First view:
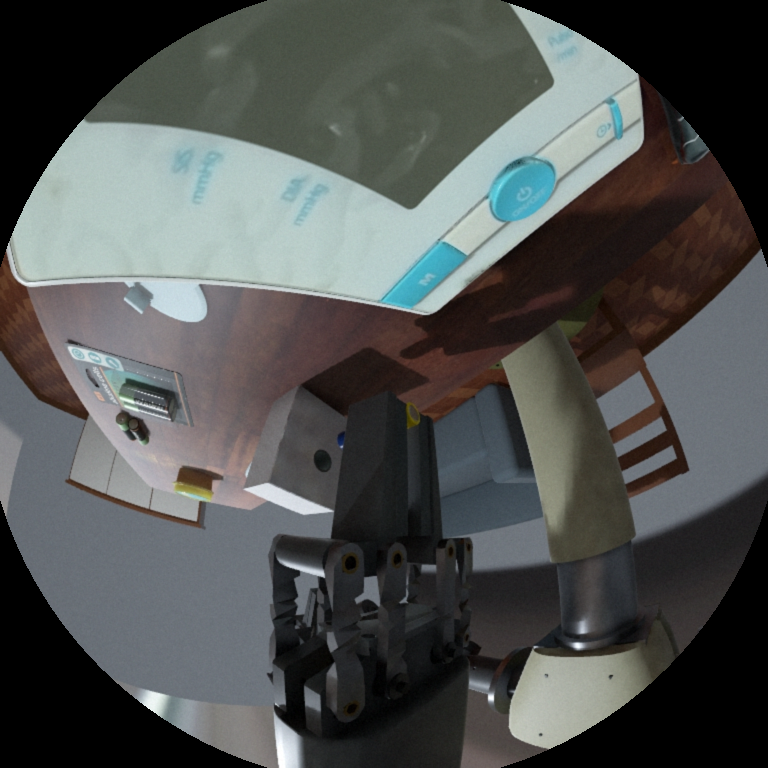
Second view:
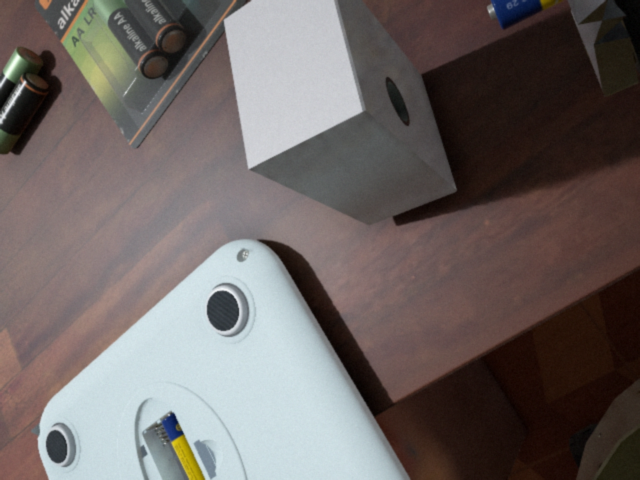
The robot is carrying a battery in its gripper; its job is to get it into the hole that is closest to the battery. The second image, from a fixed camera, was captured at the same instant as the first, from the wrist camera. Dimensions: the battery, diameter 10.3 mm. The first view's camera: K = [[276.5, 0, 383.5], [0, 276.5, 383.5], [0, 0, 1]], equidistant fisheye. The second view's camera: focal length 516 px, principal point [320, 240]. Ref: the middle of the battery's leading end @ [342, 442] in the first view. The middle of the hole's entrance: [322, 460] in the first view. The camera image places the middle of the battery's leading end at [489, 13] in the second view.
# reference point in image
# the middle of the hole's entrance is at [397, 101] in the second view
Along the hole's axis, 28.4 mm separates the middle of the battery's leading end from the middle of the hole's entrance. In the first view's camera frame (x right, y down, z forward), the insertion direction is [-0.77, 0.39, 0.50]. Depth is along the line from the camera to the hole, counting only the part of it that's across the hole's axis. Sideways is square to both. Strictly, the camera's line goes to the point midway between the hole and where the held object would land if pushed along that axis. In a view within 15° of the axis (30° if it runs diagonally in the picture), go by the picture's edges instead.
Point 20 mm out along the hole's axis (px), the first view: [345, 453]
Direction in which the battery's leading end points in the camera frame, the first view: [-0.78, 0.40, 0.49]
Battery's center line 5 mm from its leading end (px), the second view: [509, 3]
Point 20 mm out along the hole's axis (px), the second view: [469, 66]
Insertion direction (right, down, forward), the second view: [-0.83, 0.33, 0.45]
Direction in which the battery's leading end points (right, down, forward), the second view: [-0.84, 0.32, 0.43]
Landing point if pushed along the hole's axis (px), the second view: [387, 68]
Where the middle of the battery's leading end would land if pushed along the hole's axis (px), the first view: [309, 454]

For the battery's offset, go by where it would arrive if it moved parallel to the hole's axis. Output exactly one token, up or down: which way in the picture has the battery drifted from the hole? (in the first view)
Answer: up

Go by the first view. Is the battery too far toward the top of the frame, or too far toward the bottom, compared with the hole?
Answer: Too far toward the top

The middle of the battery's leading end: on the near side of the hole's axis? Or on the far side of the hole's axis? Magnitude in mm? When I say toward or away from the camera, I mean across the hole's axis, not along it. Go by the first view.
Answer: 8.6 mm to the near side

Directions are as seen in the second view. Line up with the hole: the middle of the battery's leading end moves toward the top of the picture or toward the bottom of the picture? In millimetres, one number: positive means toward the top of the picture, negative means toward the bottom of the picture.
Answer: -9.2

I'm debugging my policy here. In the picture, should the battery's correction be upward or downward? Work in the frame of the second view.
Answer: Downward
